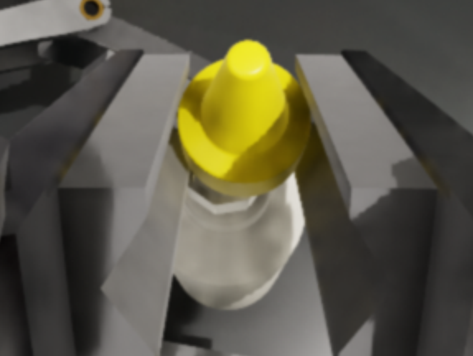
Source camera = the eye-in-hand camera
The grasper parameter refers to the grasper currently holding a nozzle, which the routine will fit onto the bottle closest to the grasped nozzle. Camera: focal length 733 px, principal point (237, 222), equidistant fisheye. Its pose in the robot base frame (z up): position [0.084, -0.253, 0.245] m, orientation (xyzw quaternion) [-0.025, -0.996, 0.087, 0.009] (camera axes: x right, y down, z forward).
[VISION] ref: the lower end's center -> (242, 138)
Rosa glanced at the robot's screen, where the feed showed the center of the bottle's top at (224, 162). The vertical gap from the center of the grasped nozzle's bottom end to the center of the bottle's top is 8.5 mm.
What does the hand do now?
Move the nozzle 2.9 mm to the left and 1.9 mm toward the viewer. Then guide it straight on.
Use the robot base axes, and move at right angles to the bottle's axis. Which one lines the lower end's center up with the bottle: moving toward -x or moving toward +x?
+x
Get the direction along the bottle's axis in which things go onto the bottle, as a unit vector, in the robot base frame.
[0.00, 0.00, -1.00]
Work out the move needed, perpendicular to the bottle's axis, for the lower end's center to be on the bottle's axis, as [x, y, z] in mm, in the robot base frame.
[3.1, 1.6, 0.0]
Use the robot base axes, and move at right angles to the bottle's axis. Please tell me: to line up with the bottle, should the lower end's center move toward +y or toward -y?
+y
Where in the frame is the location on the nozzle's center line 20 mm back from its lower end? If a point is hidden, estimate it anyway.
(245, 97)
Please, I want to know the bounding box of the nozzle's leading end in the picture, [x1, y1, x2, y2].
[181, 81, 303, 198]
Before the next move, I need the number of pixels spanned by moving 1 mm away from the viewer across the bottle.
5.6
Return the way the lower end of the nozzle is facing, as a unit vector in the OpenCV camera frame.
[-0.01, 0.17, 0.99]
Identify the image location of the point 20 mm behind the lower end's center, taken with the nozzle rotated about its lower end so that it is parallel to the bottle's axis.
(245, 96)
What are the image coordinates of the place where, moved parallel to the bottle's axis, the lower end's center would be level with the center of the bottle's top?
(241, 152)
